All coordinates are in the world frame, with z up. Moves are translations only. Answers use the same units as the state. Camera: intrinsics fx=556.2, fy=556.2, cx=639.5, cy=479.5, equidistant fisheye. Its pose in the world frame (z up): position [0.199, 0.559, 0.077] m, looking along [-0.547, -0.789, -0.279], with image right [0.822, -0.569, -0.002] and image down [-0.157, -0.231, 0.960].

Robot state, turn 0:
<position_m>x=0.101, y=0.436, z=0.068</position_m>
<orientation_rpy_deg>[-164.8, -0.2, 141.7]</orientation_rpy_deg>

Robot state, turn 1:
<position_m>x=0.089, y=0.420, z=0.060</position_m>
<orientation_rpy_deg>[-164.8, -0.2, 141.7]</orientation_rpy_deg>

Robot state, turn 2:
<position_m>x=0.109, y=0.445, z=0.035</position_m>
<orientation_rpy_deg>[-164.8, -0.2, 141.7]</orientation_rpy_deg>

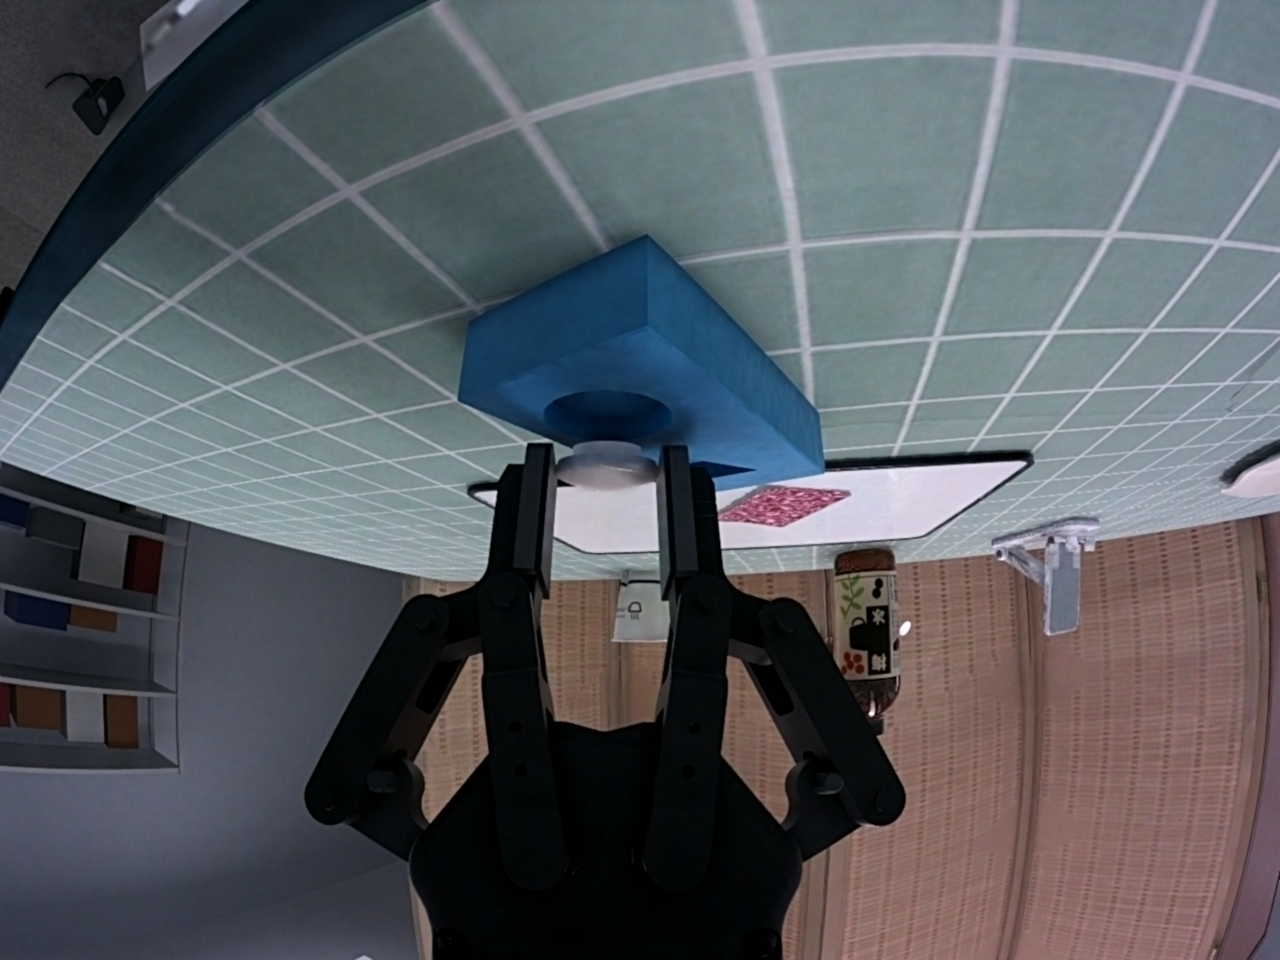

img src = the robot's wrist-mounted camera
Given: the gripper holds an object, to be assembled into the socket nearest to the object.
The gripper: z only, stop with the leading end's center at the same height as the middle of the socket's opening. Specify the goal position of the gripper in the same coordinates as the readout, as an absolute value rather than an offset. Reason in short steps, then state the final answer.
Now at x=0.109, y=0.445, z=0.035
Move by x=0.000, y=0.000, z=-0.002
x: 0.109 + 0.000 = 0.109
y: 0.445 + 0.000 = 0.445
z: 0.035 - 0.002 = 0.033
Answer: x=0.109, y=0.445, z=0.033
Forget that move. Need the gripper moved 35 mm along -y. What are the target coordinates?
x=0.109, y=0.410, z=0.035
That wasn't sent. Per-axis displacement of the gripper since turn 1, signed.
x=0.020, y=0.025, z=-0.025
